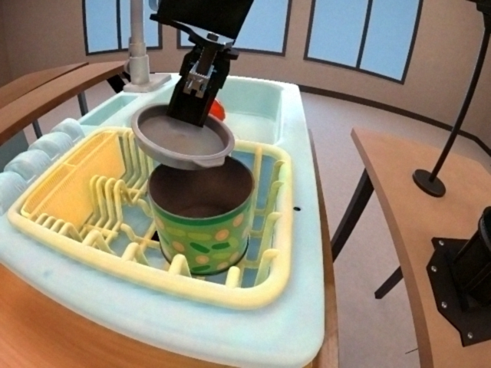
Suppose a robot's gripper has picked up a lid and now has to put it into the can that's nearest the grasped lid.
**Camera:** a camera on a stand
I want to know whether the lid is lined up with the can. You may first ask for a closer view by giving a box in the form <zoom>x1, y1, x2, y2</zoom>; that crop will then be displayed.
<zoom>60, 80, 300, 320</zoom>
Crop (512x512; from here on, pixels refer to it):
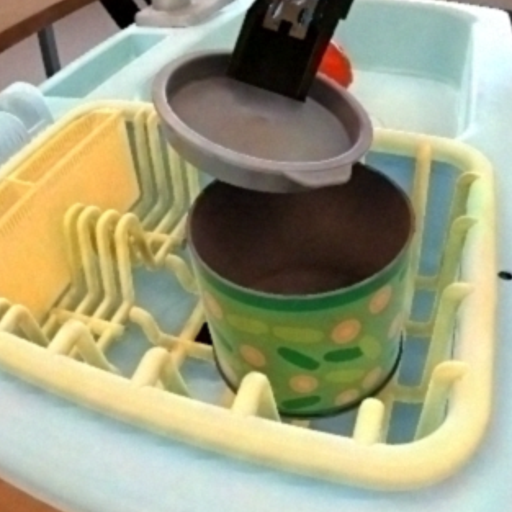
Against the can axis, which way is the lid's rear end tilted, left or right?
right
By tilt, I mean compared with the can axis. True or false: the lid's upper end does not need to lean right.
true
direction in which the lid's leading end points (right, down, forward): [-0.37, 0.72, 0.58]
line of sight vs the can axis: 52°
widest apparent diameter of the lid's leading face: 195 px
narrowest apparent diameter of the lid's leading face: 106 px
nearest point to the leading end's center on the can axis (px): (297, 170)
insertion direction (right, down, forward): [-0.08, 0.78, 0.63]
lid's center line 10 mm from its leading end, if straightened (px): (255, 98)
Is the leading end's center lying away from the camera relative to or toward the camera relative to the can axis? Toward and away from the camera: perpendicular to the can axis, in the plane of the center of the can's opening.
away
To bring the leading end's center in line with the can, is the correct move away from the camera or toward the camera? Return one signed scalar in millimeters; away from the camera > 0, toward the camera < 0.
-24
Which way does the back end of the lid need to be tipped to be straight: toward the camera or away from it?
The back end needs to be tipped away from the camera.
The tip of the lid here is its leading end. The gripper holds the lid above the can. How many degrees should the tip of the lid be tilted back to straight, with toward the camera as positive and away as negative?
+4°
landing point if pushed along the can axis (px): (260, 168)
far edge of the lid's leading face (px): (259, 83)
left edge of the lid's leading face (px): (160, 111)
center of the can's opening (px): (299, 213)
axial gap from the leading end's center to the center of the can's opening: 14 mm
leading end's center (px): (257, 128)
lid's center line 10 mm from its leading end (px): (265, 99)
